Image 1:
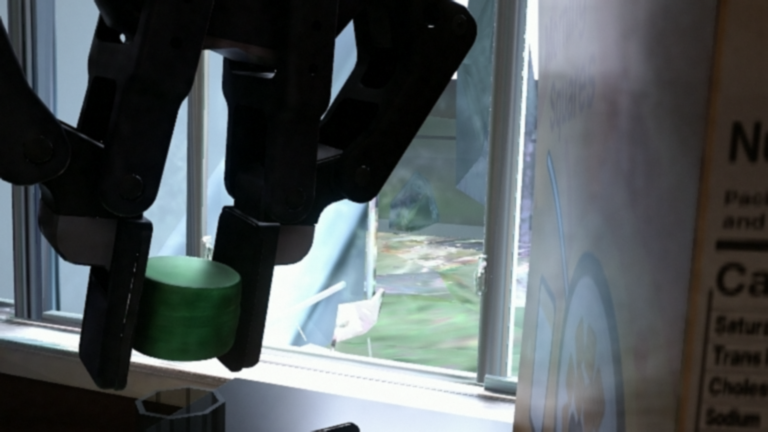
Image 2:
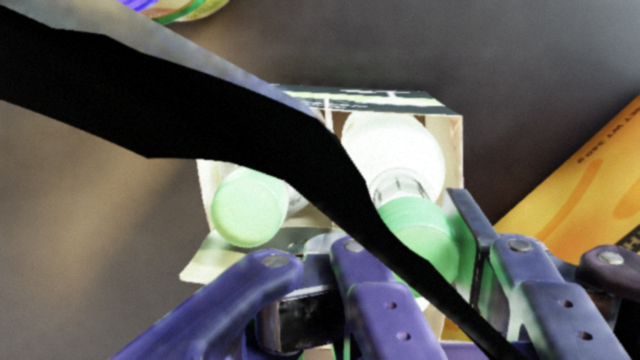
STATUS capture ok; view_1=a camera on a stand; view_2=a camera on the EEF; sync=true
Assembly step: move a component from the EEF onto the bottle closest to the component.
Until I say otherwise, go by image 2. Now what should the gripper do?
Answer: Tilt the component's tail end 10° nearer to the camera, pivoting on its leading end. Then slide it straight on.
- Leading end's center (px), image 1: [178, 340]
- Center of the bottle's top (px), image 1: [180, 401]
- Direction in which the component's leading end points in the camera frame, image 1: [-0.18, 0.96, 0.20]
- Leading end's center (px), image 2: [407, 232]
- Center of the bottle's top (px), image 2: [404, 217]
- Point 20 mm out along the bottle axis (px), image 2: [410, 238]
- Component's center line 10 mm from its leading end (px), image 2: [412, 248]
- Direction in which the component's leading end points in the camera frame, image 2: [0.00, -0.40, 0.92]
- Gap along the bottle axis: 15 mm
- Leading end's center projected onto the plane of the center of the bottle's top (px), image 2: [403, 217]
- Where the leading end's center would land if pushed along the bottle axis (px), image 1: [178, 401]
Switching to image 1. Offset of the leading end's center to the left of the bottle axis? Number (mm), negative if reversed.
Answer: 0
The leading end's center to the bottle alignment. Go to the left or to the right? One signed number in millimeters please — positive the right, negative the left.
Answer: 0
